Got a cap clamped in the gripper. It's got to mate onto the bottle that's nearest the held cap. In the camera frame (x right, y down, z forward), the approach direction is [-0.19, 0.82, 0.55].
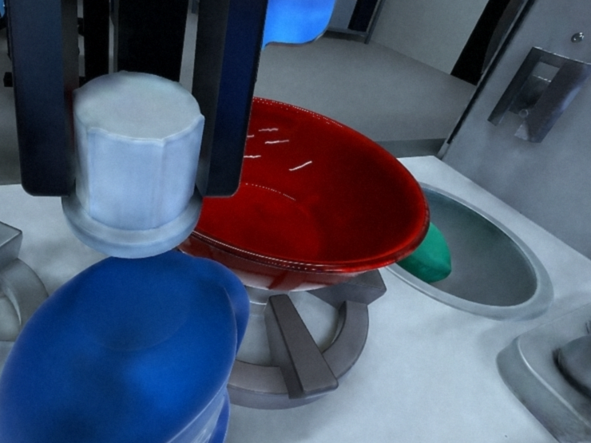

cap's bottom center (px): (135,203)
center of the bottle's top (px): (136,296)
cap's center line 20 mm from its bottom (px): (139,122)
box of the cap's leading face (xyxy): [63, 159, 199, 260]
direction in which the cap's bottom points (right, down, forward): [-0.21, 0.70, 0.68]
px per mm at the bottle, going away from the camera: 4.0
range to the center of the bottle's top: 8.2 cm
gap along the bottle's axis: 17.8 mm
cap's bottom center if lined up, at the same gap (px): (141,233)
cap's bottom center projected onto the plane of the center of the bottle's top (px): (131,265)
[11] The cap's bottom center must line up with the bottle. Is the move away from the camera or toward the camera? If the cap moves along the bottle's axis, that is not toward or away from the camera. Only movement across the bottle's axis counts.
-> toward
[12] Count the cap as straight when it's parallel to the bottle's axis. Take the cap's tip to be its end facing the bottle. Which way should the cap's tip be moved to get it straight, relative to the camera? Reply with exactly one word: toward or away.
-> toward
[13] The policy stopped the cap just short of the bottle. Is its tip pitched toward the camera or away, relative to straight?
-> Its tip is pitched away from the camera.
